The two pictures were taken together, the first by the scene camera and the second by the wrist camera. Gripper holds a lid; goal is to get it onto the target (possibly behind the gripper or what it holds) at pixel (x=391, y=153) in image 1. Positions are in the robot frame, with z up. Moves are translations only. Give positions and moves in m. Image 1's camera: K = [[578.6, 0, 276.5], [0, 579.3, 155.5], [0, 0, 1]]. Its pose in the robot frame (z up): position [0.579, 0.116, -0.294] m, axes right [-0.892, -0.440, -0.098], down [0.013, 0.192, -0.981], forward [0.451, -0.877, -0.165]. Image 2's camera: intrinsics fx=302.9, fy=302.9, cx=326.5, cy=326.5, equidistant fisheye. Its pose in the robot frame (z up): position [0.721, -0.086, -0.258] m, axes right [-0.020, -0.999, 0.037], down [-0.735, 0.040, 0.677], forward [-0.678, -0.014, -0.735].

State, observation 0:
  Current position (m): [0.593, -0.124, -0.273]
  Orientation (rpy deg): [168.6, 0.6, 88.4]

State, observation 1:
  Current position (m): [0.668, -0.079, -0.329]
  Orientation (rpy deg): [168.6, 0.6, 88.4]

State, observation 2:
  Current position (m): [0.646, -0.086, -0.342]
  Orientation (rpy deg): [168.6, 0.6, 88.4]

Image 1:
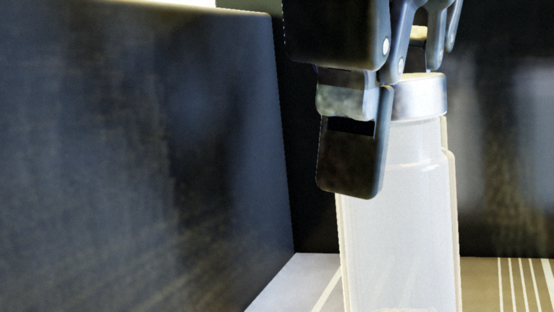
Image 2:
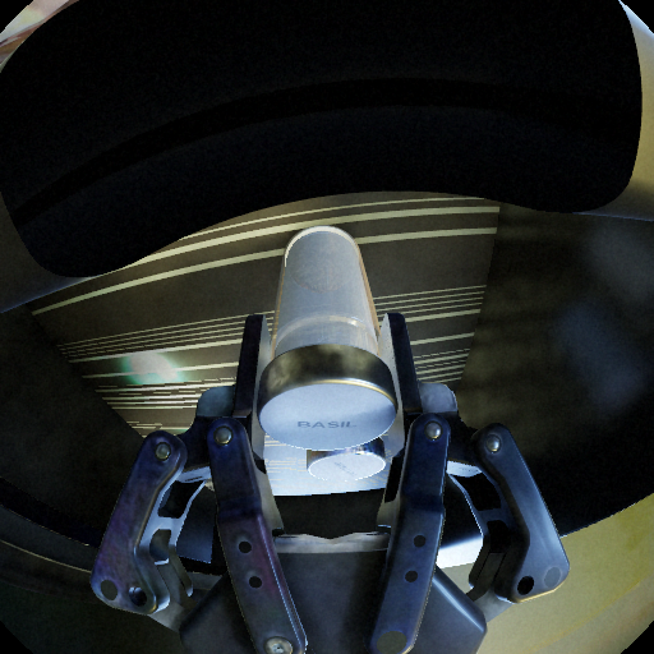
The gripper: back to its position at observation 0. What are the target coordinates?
[0.593, -0.124, -0.273]
